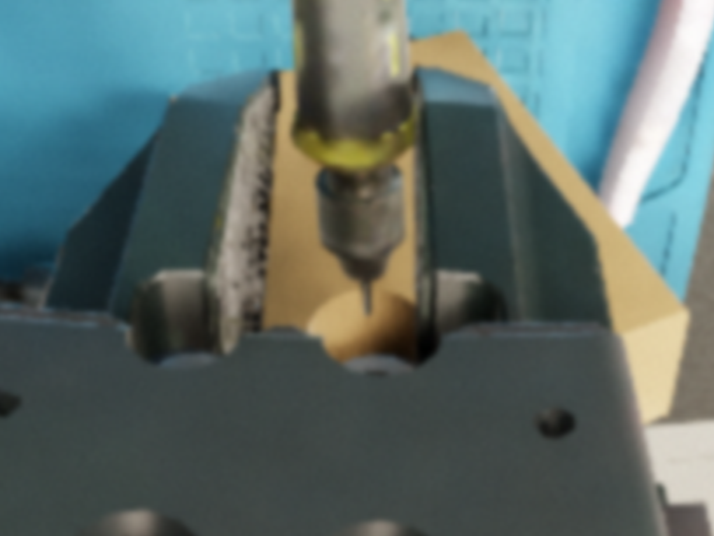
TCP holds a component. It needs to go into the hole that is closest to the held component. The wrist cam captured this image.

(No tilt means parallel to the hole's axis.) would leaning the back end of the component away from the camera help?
no
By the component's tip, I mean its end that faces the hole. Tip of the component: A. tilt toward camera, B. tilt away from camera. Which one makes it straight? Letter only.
B
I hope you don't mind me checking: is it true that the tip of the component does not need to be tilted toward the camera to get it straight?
Yes
